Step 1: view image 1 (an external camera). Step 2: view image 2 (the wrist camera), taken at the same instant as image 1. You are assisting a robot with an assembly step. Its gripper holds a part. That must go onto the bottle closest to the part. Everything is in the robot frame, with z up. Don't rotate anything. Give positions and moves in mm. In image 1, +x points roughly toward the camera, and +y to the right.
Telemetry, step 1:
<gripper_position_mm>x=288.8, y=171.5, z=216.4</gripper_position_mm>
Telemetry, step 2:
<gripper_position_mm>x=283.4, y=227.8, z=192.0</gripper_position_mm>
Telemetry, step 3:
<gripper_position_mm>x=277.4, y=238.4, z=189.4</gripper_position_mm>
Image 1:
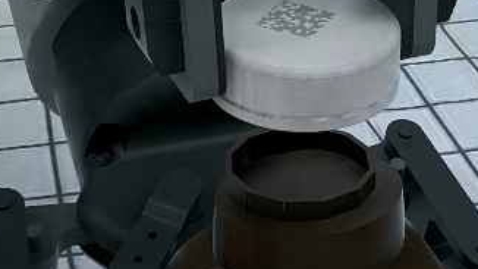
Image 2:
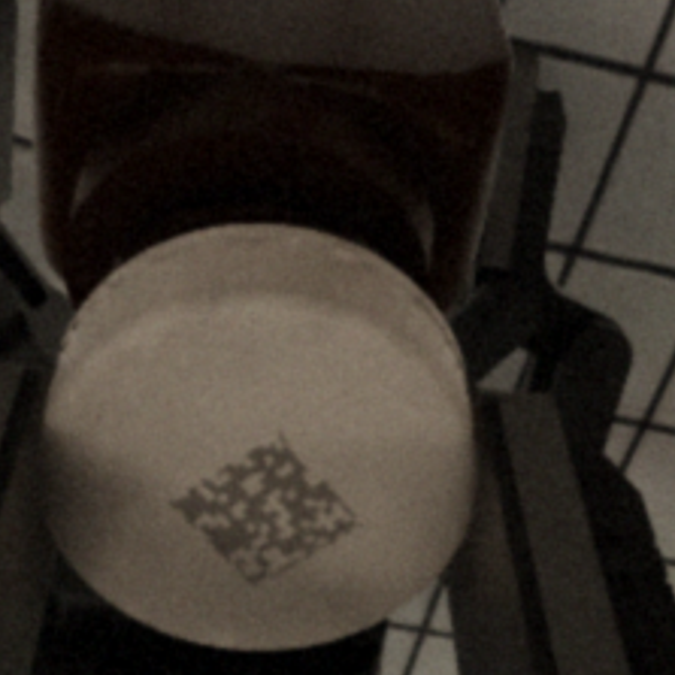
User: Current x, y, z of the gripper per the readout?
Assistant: x=277.4, y=238.4, z=189.4
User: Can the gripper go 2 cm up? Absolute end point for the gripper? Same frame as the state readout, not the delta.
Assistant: x=277.4, y=238.4, z=209.4
